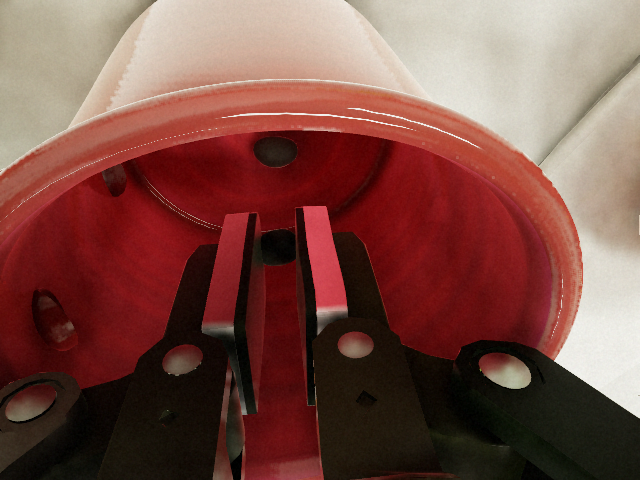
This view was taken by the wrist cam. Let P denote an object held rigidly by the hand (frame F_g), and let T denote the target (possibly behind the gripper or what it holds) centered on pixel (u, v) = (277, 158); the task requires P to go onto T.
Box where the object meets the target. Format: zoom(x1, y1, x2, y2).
zoom(200, 100, 370, 270)
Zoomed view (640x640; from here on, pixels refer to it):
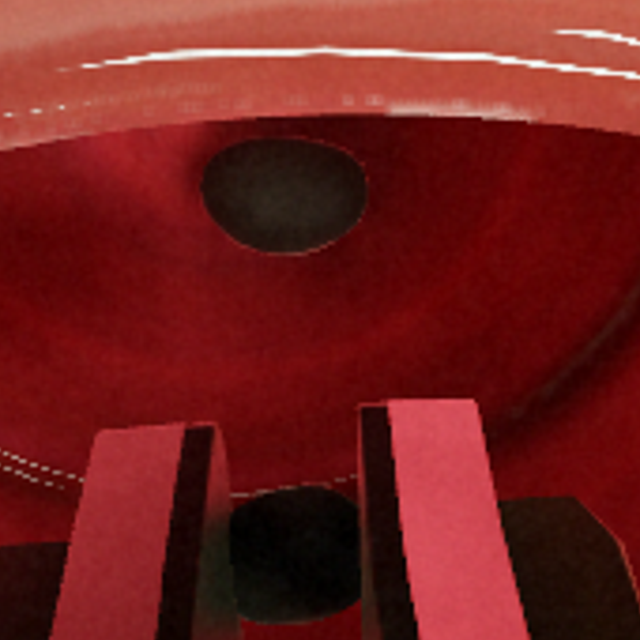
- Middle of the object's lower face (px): (293, 533)
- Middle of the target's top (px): (291, 220)
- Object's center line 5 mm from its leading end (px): (299, 591)
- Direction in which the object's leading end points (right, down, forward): [-0.14, -0.67, 0.73]
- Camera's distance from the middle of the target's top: 13.2 cm
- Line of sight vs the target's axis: 31 degrees
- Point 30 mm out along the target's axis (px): (328, 477)
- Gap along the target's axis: 32.3 mm
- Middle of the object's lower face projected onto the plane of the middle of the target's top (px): (260, 249)
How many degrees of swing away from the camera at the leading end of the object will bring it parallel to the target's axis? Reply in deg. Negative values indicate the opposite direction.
2
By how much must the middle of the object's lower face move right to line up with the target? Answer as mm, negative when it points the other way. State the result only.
2.5
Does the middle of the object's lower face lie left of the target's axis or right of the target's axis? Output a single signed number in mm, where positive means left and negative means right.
2.5
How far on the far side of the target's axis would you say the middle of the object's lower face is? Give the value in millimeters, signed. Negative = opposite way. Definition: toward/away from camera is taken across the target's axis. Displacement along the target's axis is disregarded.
2.1
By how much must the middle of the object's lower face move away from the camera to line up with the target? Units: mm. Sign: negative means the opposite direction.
-2.1
